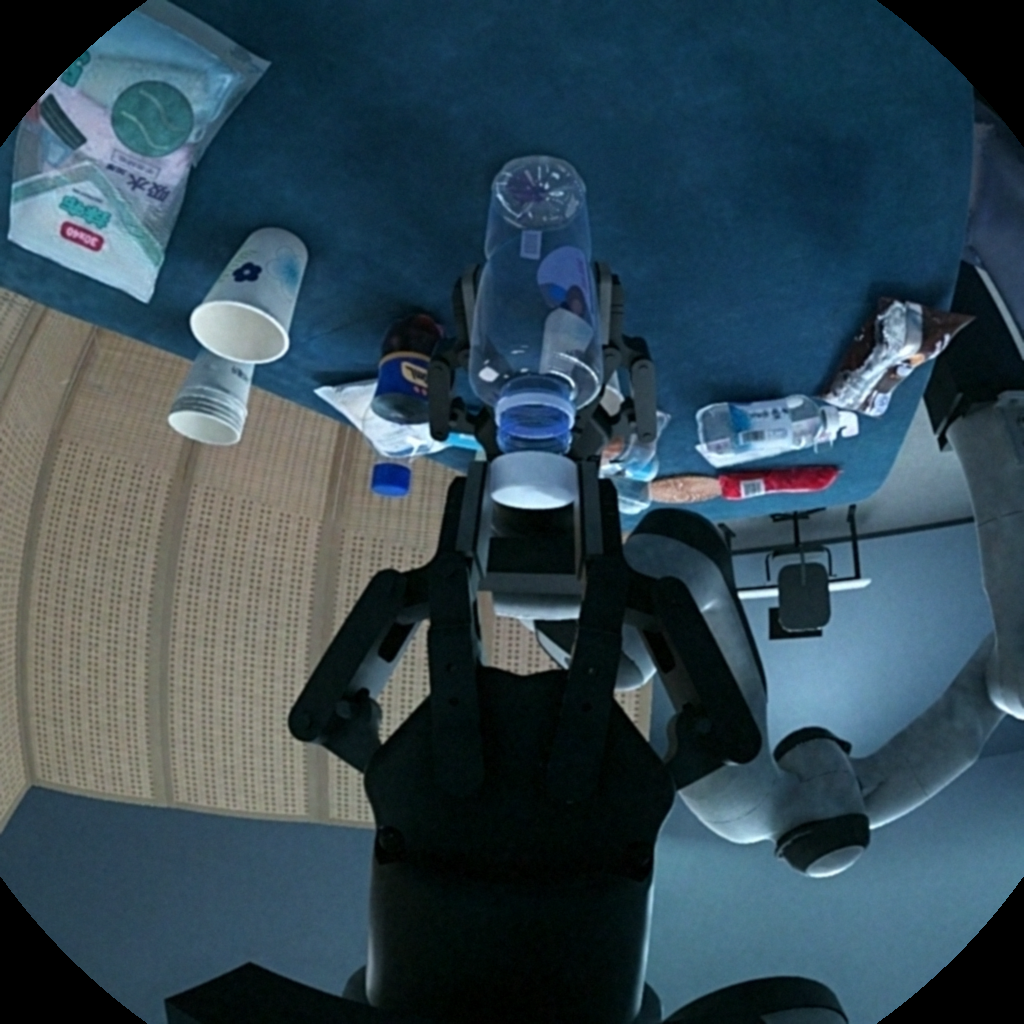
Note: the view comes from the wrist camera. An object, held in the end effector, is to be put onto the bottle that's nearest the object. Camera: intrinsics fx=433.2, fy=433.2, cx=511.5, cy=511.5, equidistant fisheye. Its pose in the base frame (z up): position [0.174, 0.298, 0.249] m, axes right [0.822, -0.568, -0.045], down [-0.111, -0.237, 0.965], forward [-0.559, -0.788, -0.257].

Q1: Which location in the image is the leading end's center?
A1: (533, 467)
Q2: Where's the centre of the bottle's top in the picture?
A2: (533, 447)
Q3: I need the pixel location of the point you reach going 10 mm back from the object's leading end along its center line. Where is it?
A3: (533, 493)
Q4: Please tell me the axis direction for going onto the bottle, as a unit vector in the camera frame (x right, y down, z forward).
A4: [0.04, -0.97, 0.26]
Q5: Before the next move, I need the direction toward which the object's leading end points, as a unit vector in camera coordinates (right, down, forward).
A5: [0.05, -0.97, 0.24]
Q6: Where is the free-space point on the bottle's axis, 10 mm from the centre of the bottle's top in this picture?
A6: (533, 471)
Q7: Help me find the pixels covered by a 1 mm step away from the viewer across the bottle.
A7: 1.0
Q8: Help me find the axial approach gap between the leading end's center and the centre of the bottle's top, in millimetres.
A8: 10.6 mm
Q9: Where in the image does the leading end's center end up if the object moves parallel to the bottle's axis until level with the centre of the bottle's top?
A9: (534, 440)
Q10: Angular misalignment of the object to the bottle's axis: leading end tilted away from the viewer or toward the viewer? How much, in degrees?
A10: toward, 1.1°
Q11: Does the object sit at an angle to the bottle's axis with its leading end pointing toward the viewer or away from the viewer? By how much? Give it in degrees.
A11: toward, 1.1°
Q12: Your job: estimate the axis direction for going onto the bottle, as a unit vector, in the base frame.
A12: [0.00, 0.00, -1.00]
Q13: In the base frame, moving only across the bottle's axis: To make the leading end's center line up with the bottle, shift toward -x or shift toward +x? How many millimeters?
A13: -x, 3.4 mm
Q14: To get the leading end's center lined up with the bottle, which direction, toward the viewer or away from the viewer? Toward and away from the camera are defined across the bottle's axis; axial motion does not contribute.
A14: away
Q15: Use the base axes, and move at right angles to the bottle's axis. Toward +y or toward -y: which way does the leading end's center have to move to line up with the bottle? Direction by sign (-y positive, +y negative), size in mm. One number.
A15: 5.0
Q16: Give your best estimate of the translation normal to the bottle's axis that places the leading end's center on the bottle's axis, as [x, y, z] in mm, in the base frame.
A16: [-3.4, -5.0, 0.0]
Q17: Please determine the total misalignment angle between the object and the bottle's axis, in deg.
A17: 1.1°
